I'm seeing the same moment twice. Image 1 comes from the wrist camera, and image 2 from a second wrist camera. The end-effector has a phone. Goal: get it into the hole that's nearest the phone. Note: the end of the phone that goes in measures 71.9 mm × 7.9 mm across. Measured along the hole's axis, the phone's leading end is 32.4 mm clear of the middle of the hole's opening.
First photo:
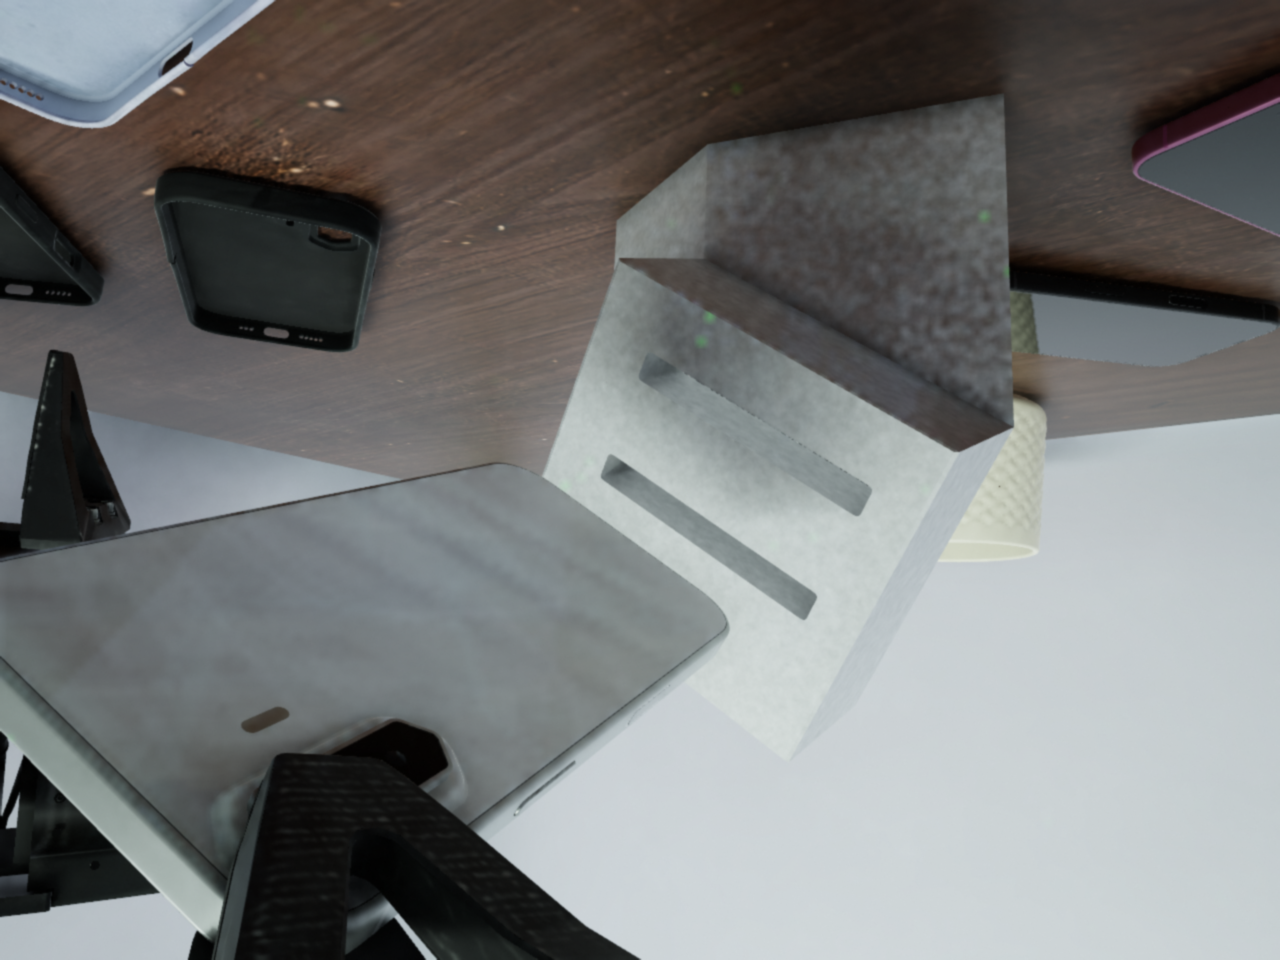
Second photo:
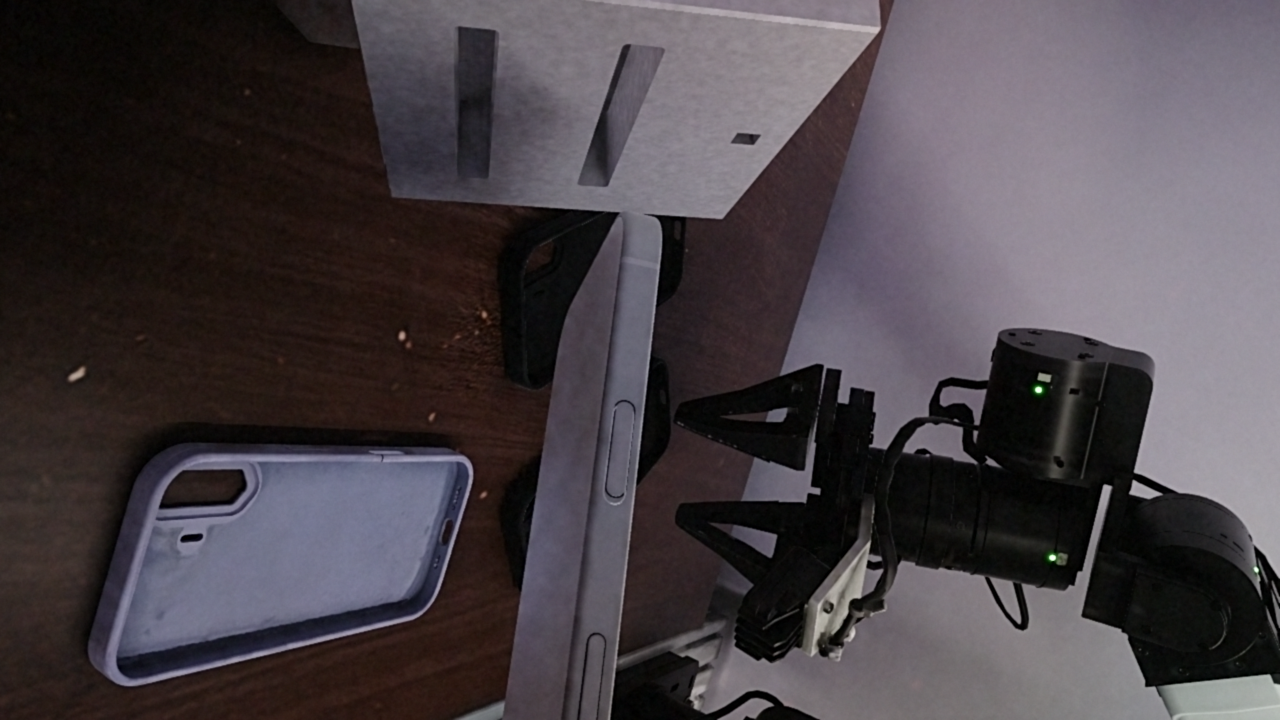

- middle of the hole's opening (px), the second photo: (614, 127)
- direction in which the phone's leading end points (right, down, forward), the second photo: [0.11, -0.93, 0.35]
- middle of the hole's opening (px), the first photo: (702, 532)
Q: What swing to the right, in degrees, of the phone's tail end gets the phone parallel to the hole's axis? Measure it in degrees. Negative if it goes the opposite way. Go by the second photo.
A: 7
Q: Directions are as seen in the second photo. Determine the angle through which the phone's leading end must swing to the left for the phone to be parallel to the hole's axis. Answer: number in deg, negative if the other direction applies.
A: 7
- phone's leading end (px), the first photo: (618, 547)
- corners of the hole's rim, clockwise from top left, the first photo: (609, 452), (818, 595), (804, 622), (599, 477)
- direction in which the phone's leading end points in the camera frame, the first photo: [0.41, -0.12, 0.91]
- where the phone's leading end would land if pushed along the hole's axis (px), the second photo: (607, 136)
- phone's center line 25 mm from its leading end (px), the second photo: (593, 366)
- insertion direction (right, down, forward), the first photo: [0.58, -0.17, 0.80]
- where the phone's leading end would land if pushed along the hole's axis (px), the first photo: (689, 520)
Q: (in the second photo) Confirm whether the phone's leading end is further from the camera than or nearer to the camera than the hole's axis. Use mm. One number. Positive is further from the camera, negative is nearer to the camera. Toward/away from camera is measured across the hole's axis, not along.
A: 4.8
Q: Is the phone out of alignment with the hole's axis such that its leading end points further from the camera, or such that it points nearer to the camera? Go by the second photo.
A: further
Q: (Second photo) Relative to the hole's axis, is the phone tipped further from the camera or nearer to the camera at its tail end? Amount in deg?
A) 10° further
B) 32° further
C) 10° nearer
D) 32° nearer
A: C
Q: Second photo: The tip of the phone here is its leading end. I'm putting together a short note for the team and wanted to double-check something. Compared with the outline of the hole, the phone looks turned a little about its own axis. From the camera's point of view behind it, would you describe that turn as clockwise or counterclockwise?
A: Clockwise
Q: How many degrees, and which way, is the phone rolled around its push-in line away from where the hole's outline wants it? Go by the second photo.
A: 4° clockwise.
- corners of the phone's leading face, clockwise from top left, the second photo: (621, 203), (658, 211), (595, 314), (566, 308)
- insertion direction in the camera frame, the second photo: [-0.01, -0.98, 0.19]
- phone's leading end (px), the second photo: (606, 266)
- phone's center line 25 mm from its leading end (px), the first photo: (571, 567)
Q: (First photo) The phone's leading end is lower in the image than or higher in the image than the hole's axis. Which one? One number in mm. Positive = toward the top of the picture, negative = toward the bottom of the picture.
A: 4.4
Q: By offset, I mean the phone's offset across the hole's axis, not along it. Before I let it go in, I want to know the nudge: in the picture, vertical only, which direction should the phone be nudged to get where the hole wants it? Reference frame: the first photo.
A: Down
